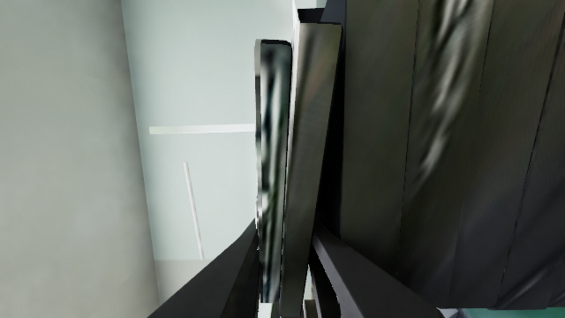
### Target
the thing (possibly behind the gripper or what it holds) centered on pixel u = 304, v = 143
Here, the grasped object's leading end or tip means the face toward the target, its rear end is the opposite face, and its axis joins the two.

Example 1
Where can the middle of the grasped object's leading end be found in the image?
(293, 145)
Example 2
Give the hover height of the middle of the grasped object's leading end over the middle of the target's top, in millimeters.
13.0 mm
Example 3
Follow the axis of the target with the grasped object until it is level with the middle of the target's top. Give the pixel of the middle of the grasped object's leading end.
(304, 145)
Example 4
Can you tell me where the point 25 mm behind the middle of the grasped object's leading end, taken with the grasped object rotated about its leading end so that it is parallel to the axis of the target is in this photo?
(271, 146)
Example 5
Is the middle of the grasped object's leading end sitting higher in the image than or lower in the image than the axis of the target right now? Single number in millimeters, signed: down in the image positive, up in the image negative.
1.5
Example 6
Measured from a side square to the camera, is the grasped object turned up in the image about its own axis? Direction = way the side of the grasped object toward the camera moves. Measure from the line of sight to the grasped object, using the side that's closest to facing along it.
No
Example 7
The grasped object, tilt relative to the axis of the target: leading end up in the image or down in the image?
Down
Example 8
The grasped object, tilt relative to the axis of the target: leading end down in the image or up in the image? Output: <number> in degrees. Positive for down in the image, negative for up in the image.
3.4
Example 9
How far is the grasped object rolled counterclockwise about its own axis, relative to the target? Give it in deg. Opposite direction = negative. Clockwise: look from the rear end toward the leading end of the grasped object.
-14.8
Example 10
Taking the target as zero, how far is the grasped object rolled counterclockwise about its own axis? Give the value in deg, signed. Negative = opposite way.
-14.8
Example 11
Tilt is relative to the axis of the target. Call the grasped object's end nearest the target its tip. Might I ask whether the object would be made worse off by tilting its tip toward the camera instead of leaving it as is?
No
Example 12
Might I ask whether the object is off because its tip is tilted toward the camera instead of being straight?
No
